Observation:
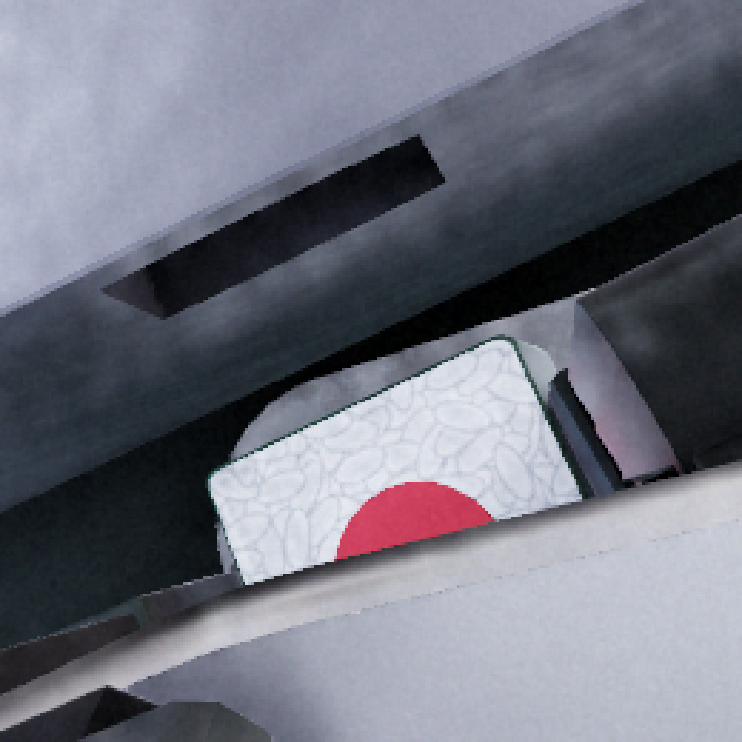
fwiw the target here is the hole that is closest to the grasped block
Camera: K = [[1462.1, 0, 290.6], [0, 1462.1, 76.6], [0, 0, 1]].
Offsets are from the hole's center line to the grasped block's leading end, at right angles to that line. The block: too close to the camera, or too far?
Too far

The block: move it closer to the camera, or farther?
Closer

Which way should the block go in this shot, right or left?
It should go left.

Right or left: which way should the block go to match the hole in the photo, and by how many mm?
Left, 2.2 mm
